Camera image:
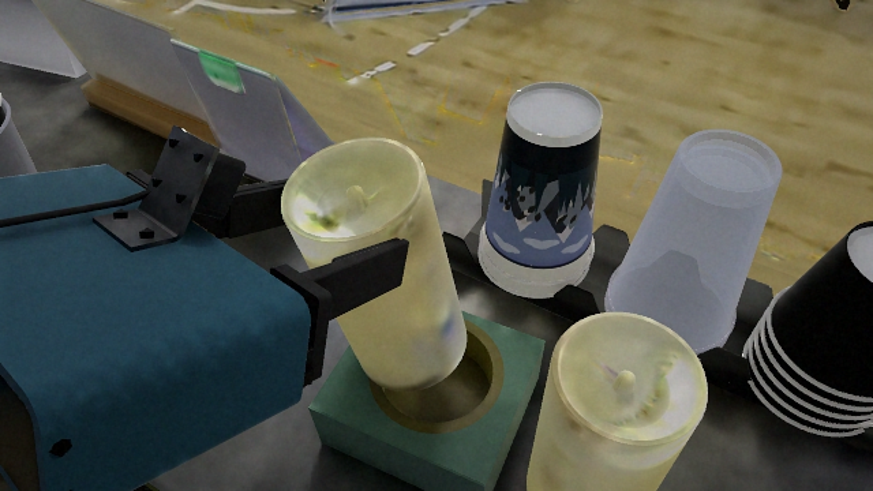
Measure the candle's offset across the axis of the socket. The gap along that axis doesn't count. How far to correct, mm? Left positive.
-14 mm
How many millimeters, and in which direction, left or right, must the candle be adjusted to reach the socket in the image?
14 mm, right
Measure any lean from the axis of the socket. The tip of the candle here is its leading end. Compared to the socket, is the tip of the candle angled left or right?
Right.
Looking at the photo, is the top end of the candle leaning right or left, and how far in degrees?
Left, 9°
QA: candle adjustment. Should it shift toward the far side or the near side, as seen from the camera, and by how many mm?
Near side, 17 mm
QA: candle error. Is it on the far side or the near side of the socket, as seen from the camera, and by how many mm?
Far side, 17 mm
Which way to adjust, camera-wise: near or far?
Near.
